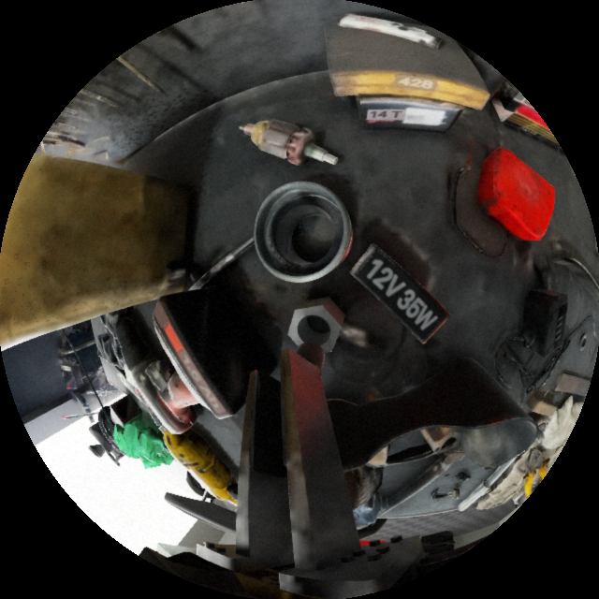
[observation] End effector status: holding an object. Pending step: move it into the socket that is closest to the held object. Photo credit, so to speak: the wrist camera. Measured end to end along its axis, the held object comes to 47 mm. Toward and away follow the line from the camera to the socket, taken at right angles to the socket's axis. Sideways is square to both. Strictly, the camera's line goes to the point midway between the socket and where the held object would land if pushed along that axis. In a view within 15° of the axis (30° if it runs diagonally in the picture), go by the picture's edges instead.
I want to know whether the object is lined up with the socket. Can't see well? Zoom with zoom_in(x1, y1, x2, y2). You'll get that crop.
zoom_in(250, 310, 360, 420)
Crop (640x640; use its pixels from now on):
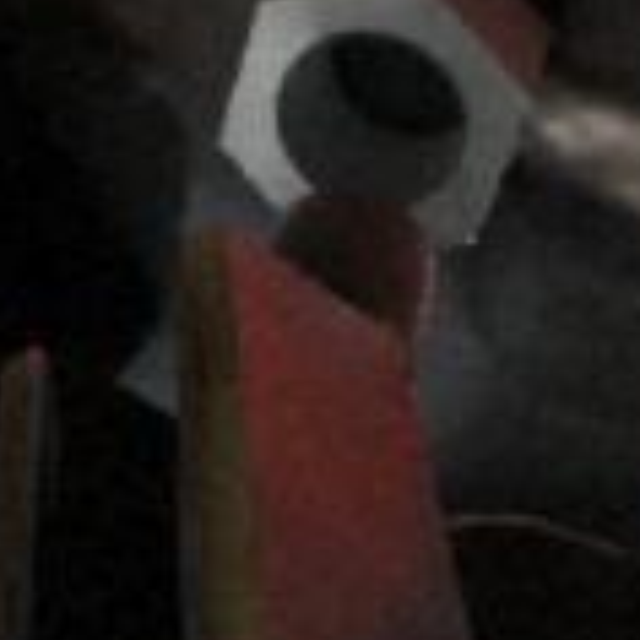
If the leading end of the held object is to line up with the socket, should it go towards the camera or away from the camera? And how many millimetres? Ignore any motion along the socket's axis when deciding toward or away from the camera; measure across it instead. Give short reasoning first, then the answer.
Leading end at (351, 259), socket at (369, 122)
Gap along the axis ≈ 12.7 mm
Pushed straight in, it lands at (375, 216)
Its miss has a component of 77.7 px away from the camera
Scale that way ≈ 7.3 px/mm
Offset = 77.7 / 7.3 = 10.6 mm
Answer: Towards, 10.6 mm
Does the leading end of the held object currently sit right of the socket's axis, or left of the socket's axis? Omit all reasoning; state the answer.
Right
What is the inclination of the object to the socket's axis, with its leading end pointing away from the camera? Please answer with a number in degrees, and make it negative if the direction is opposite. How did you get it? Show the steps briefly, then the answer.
Leading end at (351, 259)
10 mm back along its center line: (334, 305)
If it were straight, that would be at (330, 297)
The difference has a component of 4.7 px away from the camera
At about 7.8 px/mm, that's 4.7 / 7.8 = 0.6 mm
Its rear end leans asin(0.6 / 10) = 3° that way, so its leading end points towards the camera
Answer: -3
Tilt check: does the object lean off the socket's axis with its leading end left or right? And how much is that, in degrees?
Left, 4°
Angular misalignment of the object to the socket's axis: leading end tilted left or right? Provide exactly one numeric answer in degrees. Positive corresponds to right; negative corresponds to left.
-4
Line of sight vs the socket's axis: 23°
